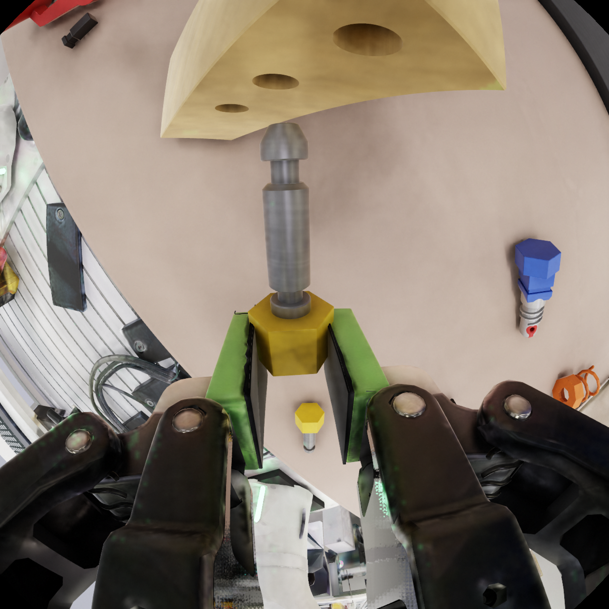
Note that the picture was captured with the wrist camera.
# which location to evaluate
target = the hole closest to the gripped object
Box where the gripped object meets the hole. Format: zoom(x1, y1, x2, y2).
zoom(180, 30, 480, 330)
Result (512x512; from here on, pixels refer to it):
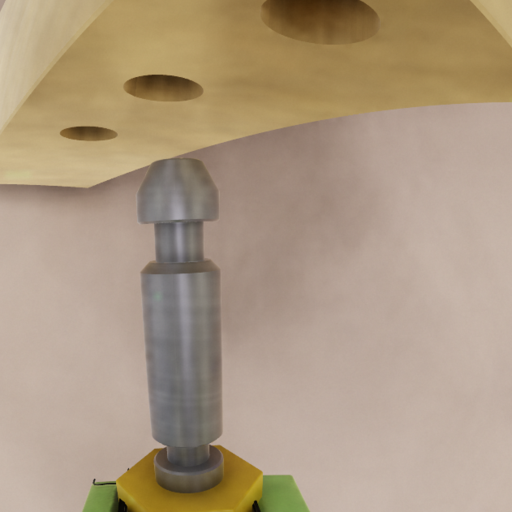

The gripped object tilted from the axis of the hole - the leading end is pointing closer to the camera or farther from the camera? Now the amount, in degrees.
closer, 5°

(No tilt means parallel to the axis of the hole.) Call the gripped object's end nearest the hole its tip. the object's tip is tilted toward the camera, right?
yes

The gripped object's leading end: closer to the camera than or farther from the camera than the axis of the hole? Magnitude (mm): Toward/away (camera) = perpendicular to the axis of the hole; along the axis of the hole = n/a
closer, 8.4 mm

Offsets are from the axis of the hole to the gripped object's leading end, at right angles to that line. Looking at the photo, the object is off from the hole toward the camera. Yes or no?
Yes

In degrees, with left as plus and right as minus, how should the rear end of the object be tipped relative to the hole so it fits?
+7°

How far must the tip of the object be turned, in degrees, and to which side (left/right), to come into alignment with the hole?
7 degrees, right

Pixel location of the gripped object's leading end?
(176, 160)

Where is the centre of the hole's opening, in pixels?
(163, 89)

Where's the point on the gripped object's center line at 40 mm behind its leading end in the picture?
(188, 456)

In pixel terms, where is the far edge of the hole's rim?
(162, 101)

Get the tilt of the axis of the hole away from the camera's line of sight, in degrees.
69°

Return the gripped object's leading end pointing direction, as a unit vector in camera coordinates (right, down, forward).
[-0.02, -0.87, -0.49]

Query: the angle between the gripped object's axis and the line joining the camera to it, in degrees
82°

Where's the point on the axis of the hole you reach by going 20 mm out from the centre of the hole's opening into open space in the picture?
(150, 221)

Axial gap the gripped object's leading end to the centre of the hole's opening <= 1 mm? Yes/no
no

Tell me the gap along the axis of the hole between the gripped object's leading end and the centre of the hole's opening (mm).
12.9 mm

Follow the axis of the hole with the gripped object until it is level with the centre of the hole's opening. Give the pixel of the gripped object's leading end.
(186, 68)
